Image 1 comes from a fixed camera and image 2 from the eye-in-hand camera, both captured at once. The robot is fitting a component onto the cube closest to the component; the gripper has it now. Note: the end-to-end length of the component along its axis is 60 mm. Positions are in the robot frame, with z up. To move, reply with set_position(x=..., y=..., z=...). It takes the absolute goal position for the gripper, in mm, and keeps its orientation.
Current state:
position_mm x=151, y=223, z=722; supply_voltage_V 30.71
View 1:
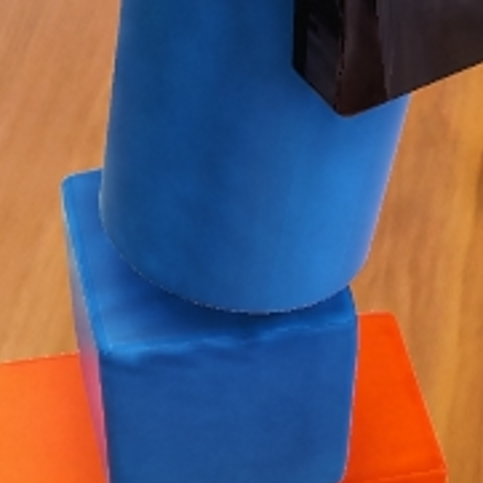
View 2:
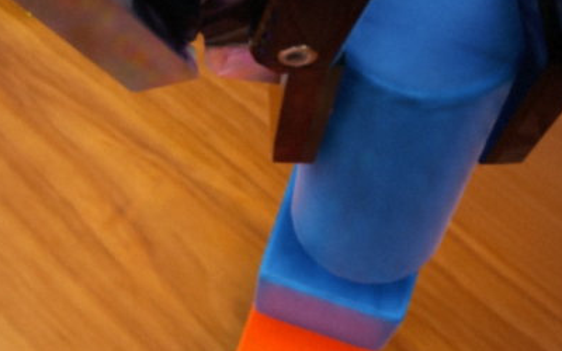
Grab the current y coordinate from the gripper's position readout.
223
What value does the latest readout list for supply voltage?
30.71 V
